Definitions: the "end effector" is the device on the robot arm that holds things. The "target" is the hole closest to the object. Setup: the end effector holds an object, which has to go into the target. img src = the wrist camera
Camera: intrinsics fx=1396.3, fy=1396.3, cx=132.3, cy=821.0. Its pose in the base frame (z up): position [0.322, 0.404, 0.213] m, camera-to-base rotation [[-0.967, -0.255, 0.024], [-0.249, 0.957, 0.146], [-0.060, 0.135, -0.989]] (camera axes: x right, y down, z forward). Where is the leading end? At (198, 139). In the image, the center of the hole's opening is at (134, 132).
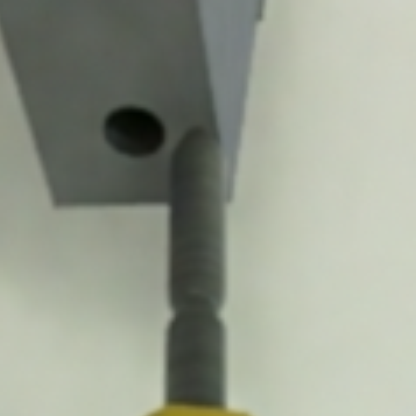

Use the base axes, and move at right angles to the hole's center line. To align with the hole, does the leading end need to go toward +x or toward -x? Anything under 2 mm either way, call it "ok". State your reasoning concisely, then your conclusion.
Move to the right ≈ -7.0 mm, along [-0.99, -0.08, -0.09]
Move further from the camera ≈ 3.5 mm, along [0.04, 0.46, -0.89]
x: -7.0 × -0.99 + 3.5 × 0.04 = 7.1 mm
=> +x
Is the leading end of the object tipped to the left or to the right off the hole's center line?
Left
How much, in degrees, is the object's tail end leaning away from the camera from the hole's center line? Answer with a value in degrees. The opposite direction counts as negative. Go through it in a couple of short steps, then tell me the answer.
If it were straight, the object would be seen about 45° from end-on
It's seen about 35° from end-on
Its tail end leans 45 - 35 = 10° nearer to the camera, so its leading end points further from the camera
=> -10
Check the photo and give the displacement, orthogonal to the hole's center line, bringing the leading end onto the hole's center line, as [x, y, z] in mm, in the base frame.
[7.1, 2.2, -2.5]
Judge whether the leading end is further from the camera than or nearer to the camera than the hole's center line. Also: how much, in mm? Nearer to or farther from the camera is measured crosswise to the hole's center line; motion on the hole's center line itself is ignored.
3.5 mm nearer
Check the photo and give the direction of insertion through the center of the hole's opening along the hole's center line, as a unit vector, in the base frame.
[0.12, -0.89, -0.45]
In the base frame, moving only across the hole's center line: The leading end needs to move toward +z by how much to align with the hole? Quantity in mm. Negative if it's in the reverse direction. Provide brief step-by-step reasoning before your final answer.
Move to the right ≈ -7.0 mm, along [-0.99, -0.08, -0.09]
Move further from the camera ≈ 3.5 mm, along [0.04, 0.46, -0.89]
z: -7.0 × -0.09 + 3.5 × -0.89 = -2.5 mm
=> -2.5
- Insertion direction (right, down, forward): [0.13, -0.94, 0.32]
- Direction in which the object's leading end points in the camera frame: [0.03, -0.88, 0.48]
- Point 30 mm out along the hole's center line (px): (95, 358)
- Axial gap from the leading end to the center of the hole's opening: 2.9 mm
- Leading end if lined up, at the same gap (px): (130, 152)
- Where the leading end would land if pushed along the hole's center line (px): (201, 118)
